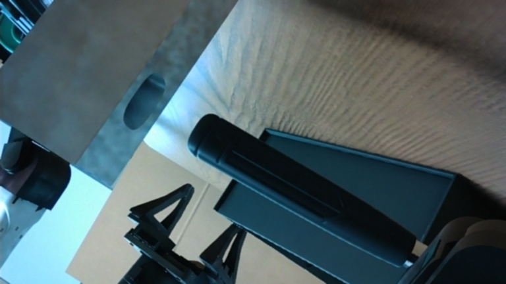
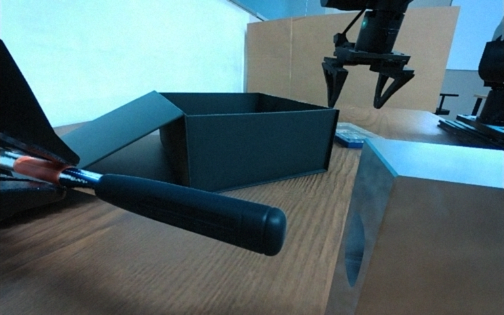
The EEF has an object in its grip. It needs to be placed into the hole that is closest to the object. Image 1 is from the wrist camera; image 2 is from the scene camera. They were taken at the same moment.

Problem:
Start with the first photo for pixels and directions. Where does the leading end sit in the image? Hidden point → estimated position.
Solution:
(194, 129)

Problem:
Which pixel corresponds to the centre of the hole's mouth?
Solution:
(145, 101)

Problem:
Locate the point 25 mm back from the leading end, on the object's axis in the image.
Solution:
(257, 165)

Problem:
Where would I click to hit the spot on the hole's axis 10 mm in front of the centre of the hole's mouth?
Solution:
(167, 114)

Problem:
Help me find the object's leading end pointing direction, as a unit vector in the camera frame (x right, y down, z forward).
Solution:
[-0.86, -0.49, 0.12]

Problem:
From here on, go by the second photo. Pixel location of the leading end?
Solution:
(284, 234)

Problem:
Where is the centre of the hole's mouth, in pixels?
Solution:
(353, 247)

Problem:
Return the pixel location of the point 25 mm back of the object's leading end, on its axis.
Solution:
(218, 217)

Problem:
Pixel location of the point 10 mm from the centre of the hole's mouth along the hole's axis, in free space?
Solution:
(320, 241)

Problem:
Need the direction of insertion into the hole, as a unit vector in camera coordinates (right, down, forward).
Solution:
[0.97, 0.12, -0.19]

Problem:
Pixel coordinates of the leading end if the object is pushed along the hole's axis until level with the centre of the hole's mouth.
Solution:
(353, 247)

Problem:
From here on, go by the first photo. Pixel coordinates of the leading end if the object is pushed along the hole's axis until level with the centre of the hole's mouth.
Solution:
(145, 101)

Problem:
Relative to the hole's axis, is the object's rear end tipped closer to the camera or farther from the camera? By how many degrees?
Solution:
8° farther

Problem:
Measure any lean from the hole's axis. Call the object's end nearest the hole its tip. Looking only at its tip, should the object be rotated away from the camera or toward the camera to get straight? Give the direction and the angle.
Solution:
Away from the camera, 8°

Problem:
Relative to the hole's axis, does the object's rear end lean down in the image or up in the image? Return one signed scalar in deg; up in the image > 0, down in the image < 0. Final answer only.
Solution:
0

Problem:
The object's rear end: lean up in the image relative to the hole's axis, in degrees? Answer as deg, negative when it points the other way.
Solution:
0

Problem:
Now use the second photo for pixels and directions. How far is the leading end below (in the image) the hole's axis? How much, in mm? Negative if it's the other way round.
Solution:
0

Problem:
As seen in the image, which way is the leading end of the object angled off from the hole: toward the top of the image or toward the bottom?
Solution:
bottom

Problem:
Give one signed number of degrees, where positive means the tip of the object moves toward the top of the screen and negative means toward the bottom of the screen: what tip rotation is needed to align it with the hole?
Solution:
4
